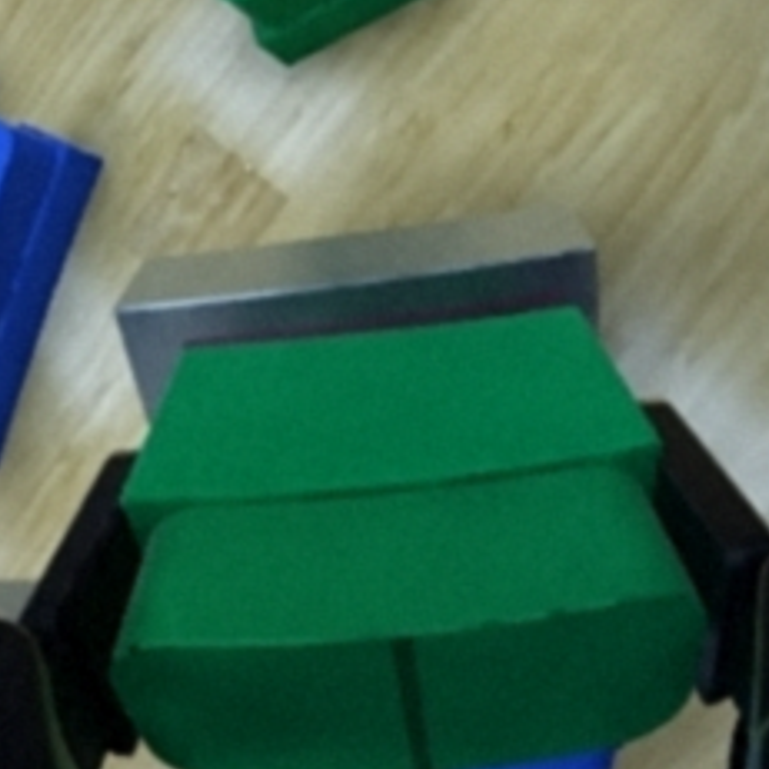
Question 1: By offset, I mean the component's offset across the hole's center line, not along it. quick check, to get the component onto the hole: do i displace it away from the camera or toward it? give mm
away from the camera, 13.5 mm
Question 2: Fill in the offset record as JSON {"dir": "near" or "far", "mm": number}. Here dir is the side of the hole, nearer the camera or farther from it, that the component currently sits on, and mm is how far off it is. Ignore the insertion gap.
{"dir": "near", "mm": 13.5}
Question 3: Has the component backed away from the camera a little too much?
No
